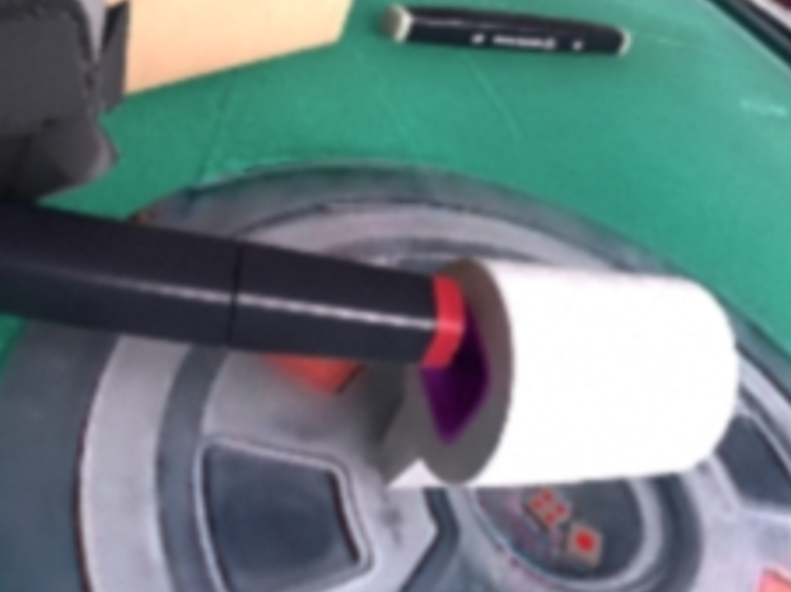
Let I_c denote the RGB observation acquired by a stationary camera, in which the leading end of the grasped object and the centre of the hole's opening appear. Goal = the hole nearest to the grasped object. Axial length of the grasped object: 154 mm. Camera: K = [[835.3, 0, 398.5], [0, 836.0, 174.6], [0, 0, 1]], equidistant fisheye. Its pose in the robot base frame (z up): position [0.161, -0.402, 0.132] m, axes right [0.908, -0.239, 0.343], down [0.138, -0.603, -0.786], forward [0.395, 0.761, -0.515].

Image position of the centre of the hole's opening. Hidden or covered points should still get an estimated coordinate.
(452, 371)
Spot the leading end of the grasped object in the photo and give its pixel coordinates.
(453, 323)
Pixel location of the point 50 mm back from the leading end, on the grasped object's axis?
(150, 281)
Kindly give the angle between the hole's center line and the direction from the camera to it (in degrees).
62°
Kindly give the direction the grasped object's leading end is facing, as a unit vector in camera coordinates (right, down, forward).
[0.96, 0.16, 0.22]
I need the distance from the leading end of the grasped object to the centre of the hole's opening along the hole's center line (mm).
1.2 mm
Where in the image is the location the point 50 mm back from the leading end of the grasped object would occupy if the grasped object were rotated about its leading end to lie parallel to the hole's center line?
(150, 297)
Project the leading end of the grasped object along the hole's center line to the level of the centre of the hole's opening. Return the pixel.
(459, 324)
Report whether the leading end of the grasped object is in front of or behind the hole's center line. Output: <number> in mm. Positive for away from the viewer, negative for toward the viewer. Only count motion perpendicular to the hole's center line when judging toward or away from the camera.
-1.7
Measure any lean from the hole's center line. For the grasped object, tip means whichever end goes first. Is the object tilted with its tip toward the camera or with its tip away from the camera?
It's tilted 10° with its tip toward the camera.
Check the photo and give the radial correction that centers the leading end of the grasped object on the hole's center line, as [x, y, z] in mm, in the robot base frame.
[0.0, -4.7, -6.7]
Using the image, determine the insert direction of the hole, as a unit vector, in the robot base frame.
[1.00, 0.00, 0.00]
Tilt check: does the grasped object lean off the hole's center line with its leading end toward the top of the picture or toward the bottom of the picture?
Down
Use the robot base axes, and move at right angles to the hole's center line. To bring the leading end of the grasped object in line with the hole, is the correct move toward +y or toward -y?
-y
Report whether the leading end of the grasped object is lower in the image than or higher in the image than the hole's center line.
Higher
